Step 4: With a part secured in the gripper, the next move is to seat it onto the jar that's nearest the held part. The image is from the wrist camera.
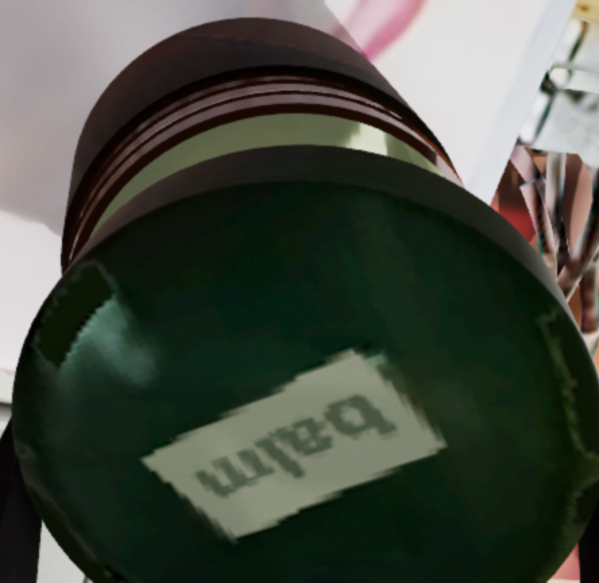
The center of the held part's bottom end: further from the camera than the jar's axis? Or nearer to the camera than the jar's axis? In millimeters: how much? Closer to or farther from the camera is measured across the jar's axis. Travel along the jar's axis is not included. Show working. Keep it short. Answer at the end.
Leading end at (307, 401), jar at (283, 309)
Gap along the axis ≈ 20.9 mm
Pushed straight on, it lands at (285, 326)
Its miss has a component of 16.5 px further from the camera
Scale that way ≈ 4.8 px/mm
Offset = 16.5 / 4.8 = 3.4 mm
Answer: 3.4 mm further

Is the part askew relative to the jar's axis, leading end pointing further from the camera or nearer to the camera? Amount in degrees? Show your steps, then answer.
Leading end at (307, 401)
10 mm back along its center line: (302, 441)
If it were straight, that would be at (319, 445)
The difference has a component of 6.7 px nearer to the camera
At about 5.25 px/mm, that's 6.7 / 5.25 = 1.3 mm
Its tail end leans asin(1.3 / 10) = 7° that way, so its leading end points further from the camera
Answer: 7° further

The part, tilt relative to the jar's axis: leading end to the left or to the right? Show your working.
Leading end at (307, 401)
10 mm back along its center line: (302, 441)
If it were straight, that would be at (319, 445)
The difference has a component of 15.3 px to the left
At about 7.04 px/mm, that's 15.3 / 7.04 = 2.2 mm
Its tail end leans asin(2.2 / 10) = 13° that way, so its leading end points to the right
Answer: right

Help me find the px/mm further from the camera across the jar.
4.9

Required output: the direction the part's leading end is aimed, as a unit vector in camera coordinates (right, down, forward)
[0.09, -0.45, 0.89]
